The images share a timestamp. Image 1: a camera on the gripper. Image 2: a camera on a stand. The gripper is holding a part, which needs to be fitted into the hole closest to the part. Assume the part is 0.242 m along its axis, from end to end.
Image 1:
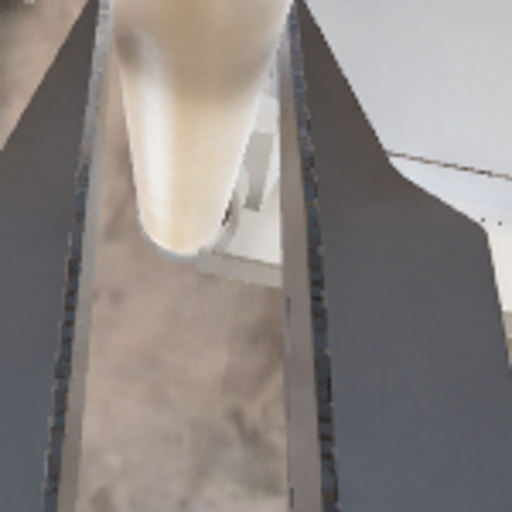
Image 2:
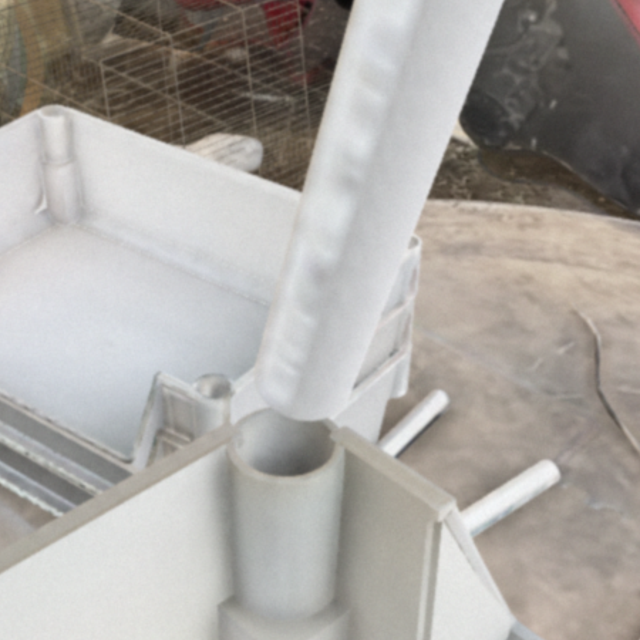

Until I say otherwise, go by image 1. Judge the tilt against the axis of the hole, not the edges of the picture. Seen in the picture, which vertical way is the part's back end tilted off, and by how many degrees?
Up, 17°
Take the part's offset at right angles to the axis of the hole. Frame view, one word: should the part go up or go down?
down
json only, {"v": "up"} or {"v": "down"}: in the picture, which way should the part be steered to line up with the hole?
{"v": "down"}
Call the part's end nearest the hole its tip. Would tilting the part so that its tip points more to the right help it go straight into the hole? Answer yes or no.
yes
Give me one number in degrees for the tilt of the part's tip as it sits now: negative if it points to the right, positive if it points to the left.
+6°
